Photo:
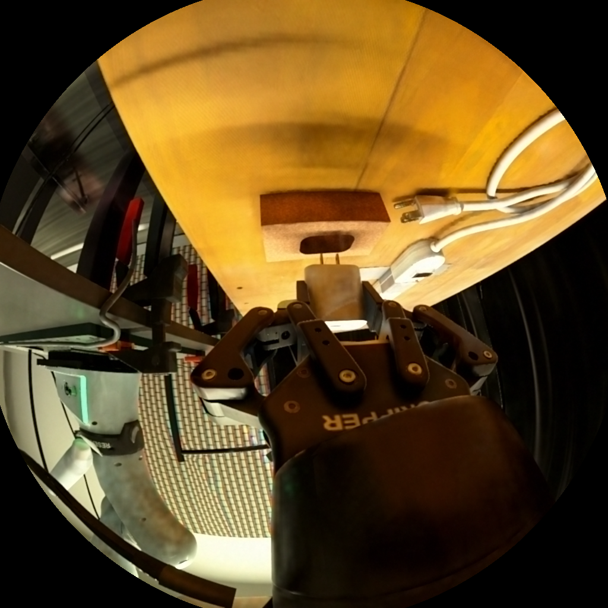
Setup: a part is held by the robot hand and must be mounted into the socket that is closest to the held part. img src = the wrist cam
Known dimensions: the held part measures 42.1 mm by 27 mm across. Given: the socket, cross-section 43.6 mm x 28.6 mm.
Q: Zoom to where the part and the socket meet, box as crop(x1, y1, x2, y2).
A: crop(280, 220, 410, 350)
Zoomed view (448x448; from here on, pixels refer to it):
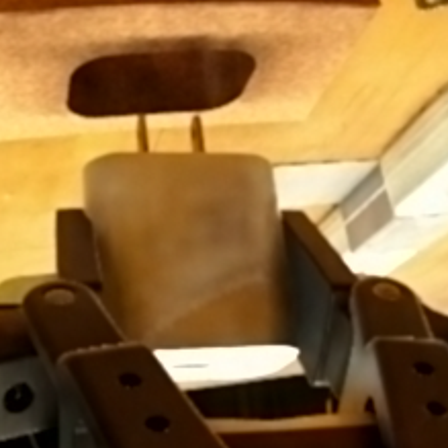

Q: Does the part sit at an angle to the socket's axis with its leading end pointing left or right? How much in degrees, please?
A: right, 4°

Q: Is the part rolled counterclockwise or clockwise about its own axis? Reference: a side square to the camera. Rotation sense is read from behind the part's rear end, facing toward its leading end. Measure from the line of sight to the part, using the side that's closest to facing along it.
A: clockwise

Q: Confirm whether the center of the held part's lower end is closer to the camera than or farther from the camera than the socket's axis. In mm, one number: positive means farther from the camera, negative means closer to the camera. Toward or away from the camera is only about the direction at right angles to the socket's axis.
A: 2

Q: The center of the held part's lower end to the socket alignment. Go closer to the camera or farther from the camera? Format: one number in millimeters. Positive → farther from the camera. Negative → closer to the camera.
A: -2

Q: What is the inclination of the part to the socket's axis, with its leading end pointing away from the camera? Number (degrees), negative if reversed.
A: 4

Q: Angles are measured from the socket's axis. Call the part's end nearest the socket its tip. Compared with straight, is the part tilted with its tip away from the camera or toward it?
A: It's tilted with its tip away from the camera.

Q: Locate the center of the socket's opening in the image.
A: [160, 85]

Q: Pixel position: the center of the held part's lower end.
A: [167, 118]

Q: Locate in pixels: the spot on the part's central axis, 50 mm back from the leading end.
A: [188, 330]

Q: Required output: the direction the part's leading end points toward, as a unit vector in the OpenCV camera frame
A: [-0.04, -0.95, 0.31]

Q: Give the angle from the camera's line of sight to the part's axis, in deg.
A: 59°

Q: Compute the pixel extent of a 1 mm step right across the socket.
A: 4.3

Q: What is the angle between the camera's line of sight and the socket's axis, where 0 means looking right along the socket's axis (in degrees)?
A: 60°

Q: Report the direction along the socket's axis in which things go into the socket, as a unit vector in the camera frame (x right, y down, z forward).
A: [-0.13, -0.96, 0.27]

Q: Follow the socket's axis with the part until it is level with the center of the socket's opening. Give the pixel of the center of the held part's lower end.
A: [161, 88]

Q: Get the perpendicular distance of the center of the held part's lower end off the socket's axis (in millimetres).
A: 2 mm
